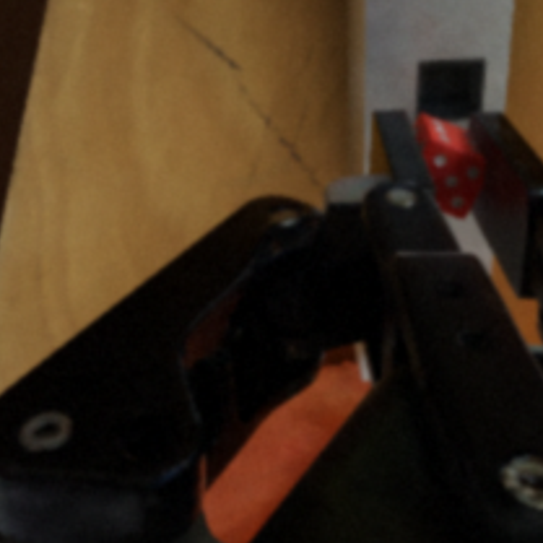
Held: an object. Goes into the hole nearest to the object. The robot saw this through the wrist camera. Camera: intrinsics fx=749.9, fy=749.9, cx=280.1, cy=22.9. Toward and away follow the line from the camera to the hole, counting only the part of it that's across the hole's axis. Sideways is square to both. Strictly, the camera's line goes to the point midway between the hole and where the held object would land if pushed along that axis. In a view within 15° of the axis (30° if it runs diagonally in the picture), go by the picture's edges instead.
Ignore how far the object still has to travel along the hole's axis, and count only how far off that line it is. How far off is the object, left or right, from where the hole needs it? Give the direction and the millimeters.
9.5 mm left
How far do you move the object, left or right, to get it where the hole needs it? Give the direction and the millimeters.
9.5 mm right
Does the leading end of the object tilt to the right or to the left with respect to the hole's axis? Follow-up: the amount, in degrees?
Right, 1°
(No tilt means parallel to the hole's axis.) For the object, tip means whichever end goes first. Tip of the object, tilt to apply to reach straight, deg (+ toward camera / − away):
5°
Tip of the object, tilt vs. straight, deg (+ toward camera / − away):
-5°
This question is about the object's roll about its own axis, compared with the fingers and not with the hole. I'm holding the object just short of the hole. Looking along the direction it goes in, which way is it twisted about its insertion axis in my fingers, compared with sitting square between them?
Clockwise
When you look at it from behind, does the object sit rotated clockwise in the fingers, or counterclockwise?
clockwise
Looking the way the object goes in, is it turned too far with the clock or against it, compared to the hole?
With it
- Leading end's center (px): (435, 150)
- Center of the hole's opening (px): (450, 90)
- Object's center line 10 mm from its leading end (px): (444, 171)
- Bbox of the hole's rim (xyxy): [418, 60, 483, 120]
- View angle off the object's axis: 29°
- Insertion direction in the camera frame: [-0.05, -0.36, 0.93]
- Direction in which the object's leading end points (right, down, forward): [0.00, -0.29, 0.96]
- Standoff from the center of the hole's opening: 20.2 mm
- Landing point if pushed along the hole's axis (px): (415, 107)
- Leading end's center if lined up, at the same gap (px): (474, 131)
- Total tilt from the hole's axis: 5°
